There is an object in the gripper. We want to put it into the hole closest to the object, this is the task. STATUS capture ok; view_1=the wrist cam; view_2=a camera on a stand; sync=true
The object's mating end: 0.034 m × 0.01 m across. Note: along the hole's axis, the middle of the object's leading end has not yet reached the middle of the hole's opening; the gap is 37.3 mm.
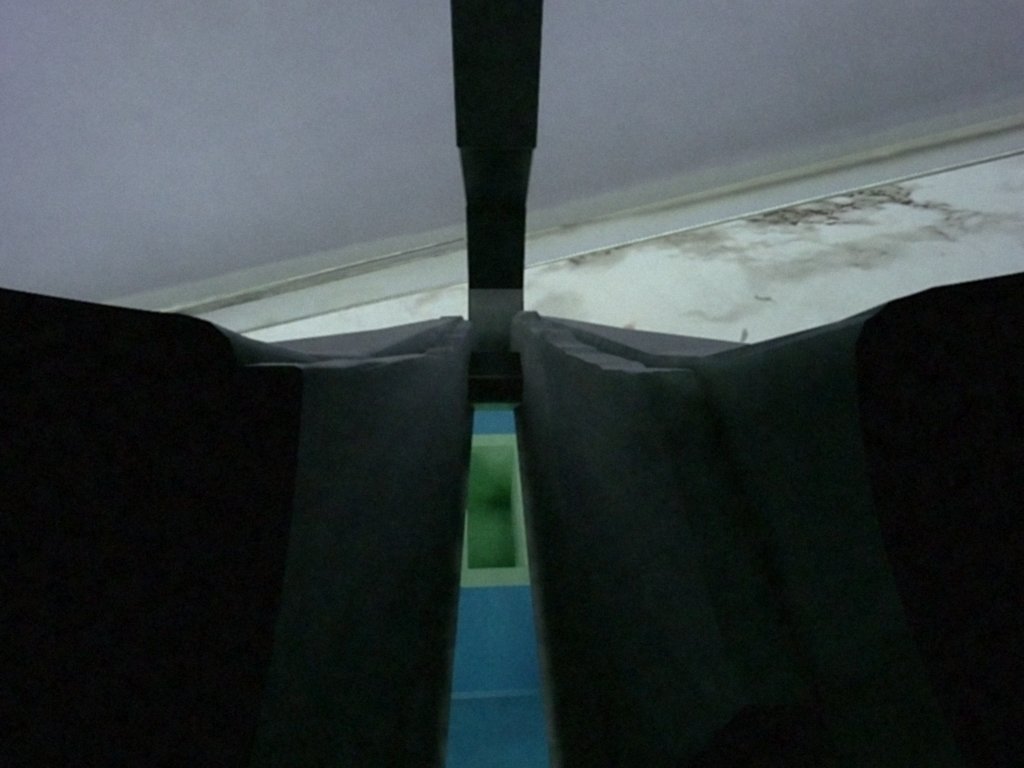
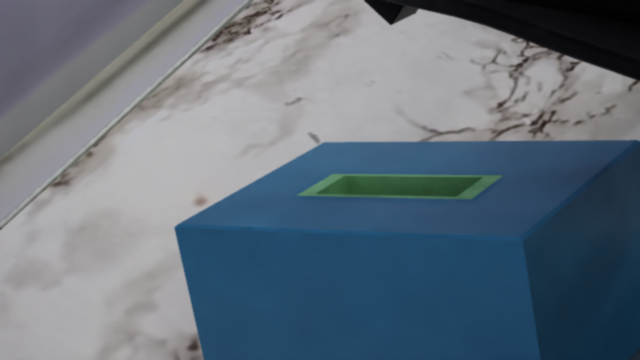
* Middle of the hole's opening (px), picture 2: (397, 185)
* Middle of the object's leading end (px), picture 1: (495, 410)
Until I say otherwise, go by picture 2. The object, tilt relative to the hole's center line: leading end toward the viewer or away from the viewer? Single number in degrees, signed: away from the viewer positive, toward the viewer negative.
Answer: 1
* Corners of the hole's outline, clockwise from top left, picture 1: (466, 446), (513, 445), (525, 567), (467, 569)
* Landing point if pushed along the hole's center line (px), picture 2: (431, 186)
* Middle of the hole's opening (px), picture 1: (493, 500)
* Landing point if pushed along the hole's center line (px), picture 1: (492, 531)
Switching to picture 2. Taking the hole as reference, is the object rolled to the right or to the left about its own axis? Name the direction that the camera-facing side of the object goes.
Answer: Left
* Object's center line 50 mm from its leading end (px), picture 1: (496, 123)
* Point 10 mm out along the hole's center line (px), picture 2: (390, 142)
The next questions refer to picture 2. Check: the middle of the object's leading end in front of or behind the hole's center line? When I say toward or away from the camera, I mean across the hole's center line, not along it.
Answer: In front
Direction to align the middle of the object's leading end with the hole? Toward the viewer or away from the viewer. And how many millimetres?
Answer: Away, 5.1 mm
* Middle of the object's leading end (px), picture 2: (403, 19)
